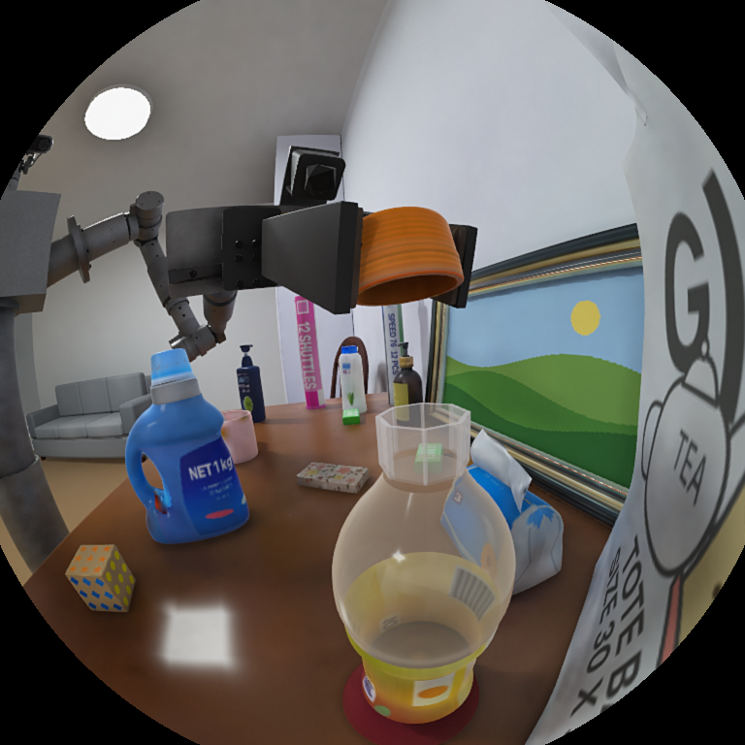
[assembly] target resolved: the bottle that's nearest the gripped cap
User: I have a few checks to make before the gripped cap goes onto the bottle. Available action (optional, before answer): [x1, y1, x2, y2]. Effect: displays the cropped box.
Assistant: [250, 130, 580, 460]
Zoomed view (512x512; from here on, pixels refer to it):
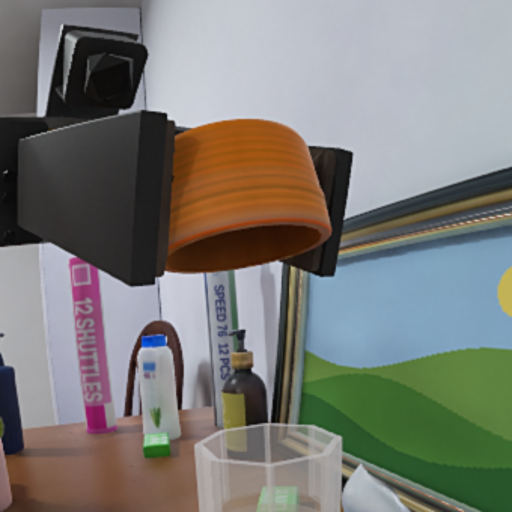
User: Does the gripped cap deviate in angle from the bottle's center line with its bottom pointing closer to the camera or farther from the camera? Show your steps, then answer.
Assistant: Bottom at (243, 251)
10 mm back along its center line: (233, 199)
If it were straight, that would be at (238, 196)
The difference has a component of 1.3 px farther from the camera
At about 1.44 px/mm, that's 1.3 / 1.44 = 0.9 mm
Its top leans asin(0.9 / 10) = 5° that way, so its bottom points closer to the camera
Answer: Closer
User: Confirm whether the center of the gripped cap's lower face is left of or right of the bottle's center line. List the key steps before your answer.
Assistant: Bottom at (243, 251), bottle at (268, 441)
Gap along the axis ≈ 33.8 mm
Pushed straight on, it lands at (256, 438)
Its miss has a component of 12.1 px left
Scale that way ≈ 5.52 px/mm
Offset = 12.1 / 5.52 = 2.2 mm
Answer: Left
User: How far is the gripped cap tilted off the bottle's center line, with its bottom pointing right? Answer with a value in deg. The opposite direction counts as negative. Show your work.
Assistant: Bottom at (243, 251)
10 mm back along its center line: (233, 199)
If it were straight, that would be at (238, 196)
The difference has a component of 6.0 px left
At about 5.57 px/mm, that's 6.0 / 5.57 = 1.1 mm
Its top leans asin(1.1 / 10) = 6° that way, so its bottom points right
Answer: 6
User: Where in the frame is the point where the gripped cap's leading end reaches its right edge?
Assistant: (331, 236)
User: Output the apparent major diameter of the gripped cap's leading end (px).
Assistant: 181
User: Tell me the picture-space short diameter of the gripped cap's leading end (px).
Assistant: 43
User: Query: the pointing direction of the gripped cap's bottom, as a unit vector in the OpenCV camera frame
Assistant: [0.17, 0.99, 0.03]
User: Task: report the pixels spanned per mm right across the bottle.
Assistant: 5.6
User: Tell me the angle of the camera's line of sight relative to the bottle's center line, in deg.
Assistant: 73
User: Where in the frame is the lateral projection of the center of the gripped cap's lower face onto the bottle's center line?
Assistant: (256, 248)
